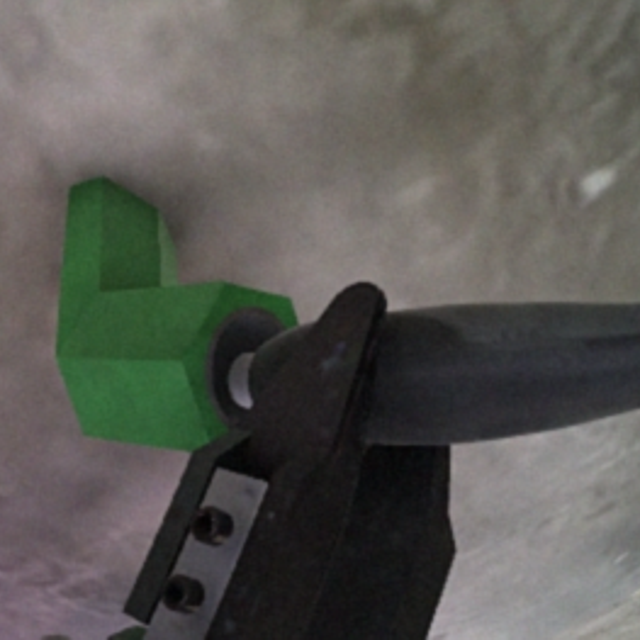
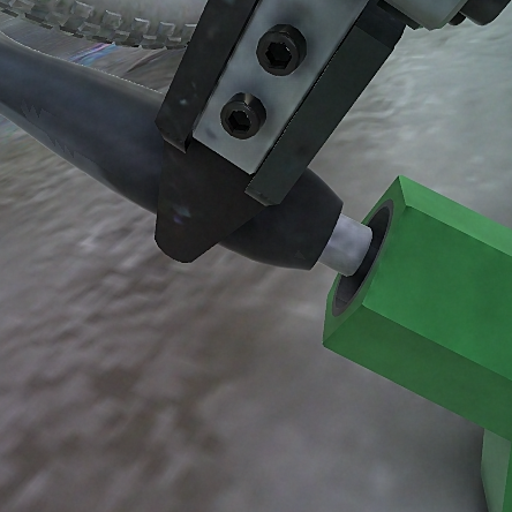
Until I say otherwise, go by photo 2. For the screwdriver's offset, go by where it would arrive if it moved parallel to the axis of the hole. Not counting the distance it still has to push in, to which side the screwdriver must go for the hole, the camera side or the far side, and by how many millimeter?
To the far side, 3.9 mm.
